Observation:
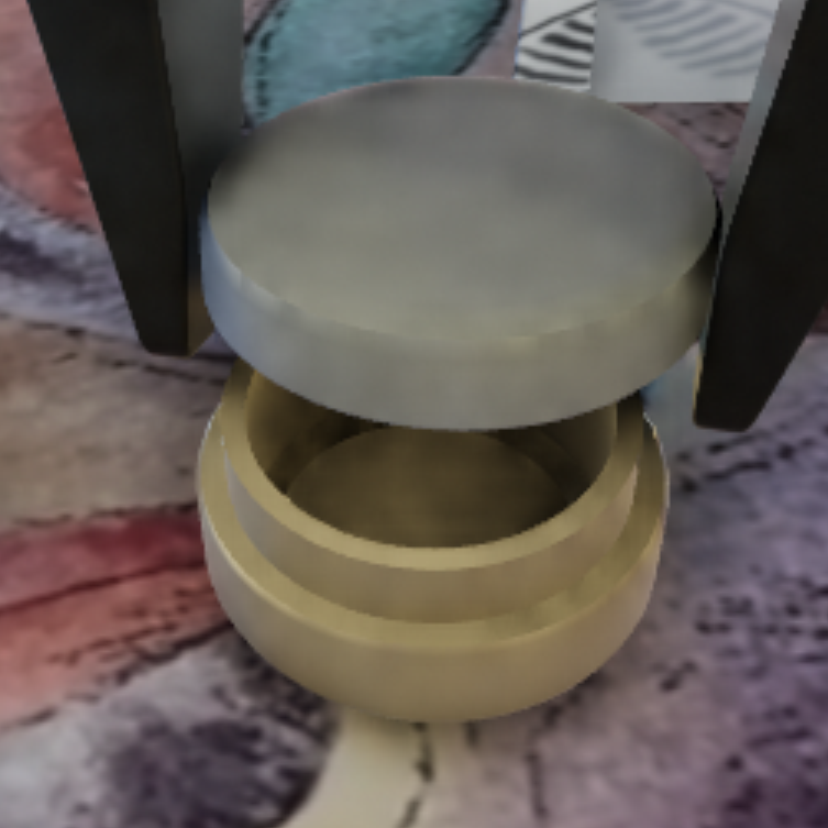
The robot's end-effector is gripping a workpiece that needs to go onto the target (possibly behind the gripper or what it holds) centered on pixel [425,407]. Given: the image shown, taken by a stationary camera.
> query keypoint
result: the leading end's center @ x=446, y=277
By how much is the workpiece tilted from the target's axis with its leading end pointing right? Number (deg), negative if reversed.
-1
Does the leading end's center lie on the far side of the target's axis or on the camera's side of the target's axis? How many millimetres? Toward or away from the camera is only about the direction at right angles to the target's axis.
far side, 6.5 mm
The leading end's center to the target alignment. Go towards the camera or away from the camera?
towards
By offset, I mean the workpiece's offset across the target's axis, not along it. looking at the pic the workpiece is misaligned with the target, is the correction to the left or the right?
to the left
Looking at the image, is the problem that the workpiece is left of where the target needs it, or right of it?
It's right of it.
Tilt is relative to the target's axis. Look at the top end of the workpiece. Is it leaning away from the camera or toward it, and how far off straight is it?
Away from the camera, 8 degrees
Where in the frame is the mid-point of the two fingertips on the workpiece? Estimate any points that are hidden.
x=455, y=376
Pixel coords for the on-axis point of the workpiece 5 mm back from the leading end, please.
x=450, y=226
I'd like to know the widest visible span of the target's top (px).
425 px
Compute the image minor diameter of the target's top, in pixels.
301 px
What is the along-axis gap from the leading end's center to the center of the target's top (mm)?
8.6 mm
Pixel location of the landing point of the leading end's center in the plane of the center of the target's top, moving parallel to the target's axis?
x=444, y=351
